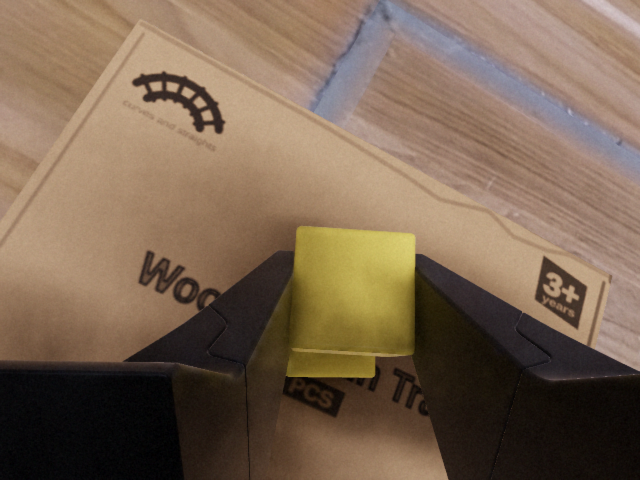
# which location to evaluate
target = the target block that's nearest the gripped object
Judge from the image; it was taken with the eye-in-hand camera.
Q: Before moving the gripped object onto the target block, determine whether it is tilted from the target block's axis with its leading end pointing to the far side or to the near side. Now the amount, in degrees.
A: Far side, 11.5 degrees
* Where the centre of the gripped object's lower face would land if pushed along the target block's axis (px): x=331, y=306
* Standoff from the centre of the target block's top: 11.7 mm
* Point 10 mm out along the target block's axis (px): x=343, y=329
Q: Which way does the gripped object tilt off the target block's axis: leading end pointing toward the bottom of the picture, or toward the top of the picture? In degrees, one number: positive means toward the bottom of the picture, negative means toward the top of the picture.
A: 4.8
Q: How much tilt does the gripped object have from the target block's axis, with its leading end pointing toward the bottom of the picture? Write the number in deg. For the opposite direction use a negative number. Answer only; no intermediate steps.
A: 4.8
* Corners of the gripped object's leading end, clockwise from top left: x=297, y=252, x=393, y=258, x=392, y=357, x=290, y=351
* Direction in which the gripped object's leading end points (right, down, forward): [-0.04, 0.26, 0.97]
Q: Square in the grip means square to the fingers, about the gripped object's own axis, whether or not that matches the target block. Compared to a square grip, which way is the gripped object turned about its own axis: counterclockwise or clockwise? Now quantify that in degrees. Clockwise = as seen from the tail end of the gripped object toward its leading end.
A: Clockwise, 2.3 degrees
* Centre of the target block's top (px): x=333, y=330
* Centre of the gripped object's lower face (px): x=343, y=303
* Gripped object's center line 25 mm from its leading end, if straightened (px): x=379, y=294
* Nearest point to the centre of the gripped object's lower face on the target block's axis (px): x=345, y=329
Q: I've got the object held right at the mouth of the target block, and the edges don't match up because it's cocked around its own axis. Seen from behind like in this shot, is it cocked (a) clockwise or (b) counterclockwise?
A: a
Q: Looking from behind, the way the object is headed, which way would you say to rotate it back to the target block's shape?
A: Counterclockwise.
